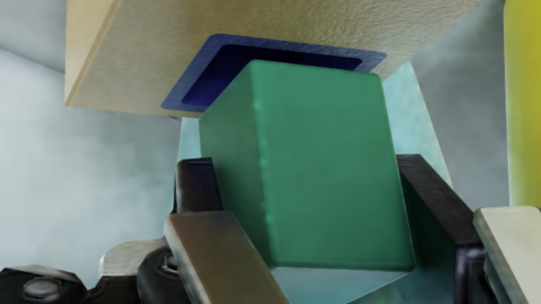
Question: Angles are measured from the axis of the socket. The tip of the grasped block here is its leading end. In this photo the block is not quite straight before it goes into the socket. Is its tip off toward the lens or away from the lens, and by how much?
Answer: Away from the lens, 2°
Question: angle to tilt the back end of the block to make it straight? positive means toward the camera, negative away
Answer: -2°
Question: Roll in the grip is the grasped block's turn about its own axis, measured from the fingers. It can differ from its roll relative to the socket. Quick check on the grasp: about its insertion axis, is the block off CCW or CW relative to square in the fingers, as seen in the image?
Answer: CW
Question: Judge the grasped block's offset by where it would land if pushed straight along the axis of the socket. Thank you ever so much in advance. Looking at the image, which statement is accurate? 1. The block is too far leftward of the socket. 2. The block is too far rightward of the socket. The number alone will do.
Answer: 2
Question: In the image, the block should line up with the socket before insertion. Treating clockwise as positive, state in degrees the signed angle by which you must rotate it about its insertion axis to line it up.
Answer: -3°
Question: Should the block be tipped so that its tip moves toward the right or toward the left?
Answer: Its tip should move toward the right.
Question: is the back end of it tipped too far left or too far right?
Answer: right
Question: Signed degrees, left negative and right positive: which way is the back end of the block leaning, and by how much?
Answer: +2°
